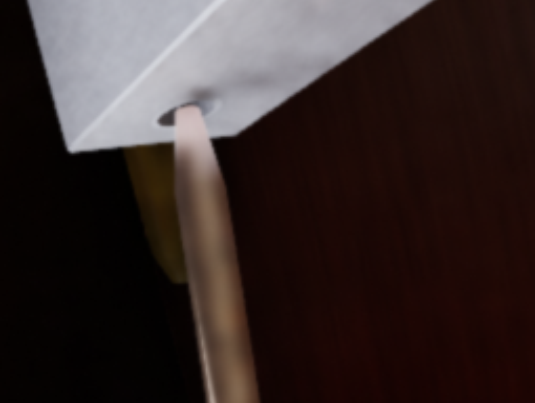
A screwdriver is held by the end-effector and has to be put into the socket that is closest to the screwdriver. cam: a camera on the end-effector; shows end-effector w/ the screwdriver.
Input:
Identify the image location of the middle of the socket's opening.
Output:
(187, 113)

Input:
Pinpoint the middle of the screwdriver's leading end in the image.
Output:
(187, 110)

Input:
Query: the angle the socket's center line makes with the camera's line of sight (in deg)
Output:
72

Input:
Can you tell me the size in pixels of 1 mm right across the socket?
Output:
7.7

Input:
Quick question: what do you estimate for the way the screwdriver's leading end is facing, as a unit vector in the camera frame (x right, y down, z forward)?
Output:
[-0.15, -0.98, 0.15]

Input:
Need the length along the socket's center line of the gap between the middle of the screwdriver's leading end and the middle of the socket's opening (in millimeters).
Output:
1.7

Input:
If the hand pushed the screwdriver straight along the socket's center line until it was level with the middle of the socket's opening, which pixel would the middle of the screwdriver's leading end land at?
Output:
(183, 97)

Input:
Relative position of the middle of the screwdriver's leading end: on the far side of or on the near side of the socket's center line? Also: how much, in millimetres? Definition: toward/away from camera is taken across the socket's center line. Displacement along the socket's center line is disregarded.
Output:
6.4 mm to the near side

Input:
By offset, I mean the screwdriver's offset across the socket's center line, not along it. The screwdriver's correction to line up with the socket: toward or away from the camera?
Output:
Away

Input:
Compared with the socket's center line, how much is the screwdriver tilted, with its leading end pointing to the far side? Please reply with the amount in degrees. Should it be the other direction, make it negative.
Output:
1

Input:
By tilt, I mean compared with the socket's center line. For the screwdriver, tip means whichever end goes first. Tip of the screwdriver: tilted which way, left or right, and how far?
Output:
8° to the right

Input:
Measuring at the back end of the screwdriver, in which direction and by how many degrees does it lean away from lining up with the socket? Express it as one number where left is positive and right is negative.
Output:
+8°
